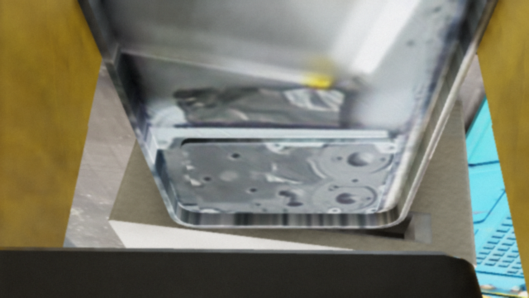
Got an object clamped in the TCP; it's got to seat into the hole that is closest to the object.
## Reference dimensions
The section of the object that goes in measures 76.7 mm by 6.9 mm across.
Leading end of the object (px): (286, 219)
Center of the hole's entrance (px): (297, 213)
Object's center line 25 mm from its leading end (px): (286, 182)
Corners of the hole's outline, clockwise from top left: (189, 187), (414, 213), (414, 240), (183, 212)
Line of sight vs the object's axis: 26.1°
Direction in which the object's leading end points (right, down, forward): [0.04, 0.56, 0.83]
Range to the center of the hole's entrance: 17.7 cm
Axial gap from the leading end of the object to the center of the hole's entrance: 1.2 mm
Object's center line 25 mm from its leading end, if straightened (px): (286, 183)
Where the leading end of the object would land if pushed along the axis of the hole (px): (286, 220)
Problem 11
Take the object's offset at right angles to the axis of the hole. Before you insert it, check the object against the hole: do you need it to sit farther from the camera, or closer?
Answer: Farther
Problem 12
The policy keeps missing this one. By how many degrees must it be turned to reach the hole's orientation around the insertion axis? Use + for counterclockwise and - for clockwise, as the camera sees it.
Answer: -7.0°
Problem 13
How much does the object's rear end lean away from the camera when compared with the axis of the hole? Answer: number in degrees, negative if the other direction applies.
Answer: 0.8
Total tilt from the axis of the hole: 0.8°
